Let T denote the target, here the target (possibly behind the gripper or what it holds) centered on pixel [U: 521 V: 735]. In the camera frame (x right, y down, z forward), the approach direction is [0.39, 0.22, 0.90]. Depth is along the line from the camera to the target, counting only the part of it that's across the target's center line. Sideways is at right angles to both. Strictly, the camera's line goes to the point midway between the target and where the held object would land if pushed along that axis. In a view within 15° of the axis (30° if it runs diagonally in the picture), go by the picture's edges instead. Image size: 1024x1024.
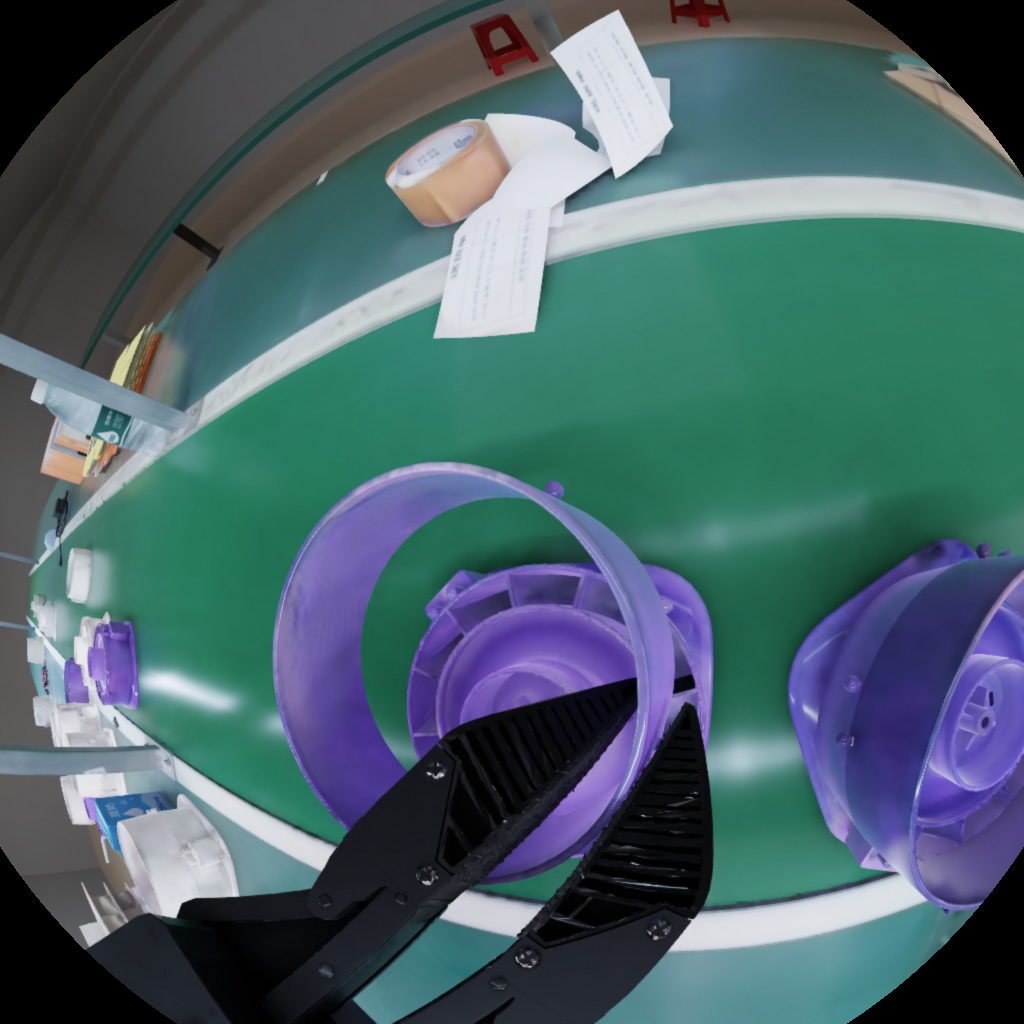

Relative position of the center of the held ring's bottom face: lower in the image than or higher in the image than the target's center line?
Higher
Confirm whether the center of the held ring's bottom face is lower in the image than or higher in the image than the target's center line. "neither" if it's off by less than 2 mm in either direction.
Higher
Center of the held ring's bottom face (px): [490, 666]
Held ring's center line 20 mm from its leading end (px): [463, 673]
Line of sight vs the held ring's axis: 26°
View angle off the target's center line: 27°
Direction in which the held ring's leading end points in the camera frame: [0.38, 0.21, 0.90]
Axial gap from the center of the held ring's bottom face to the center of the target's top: 1.0 mm
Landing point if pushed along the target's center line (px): [491, 665]
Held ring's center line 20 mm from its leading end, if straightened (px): [462, 672]
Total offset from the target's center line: 27.4 mm
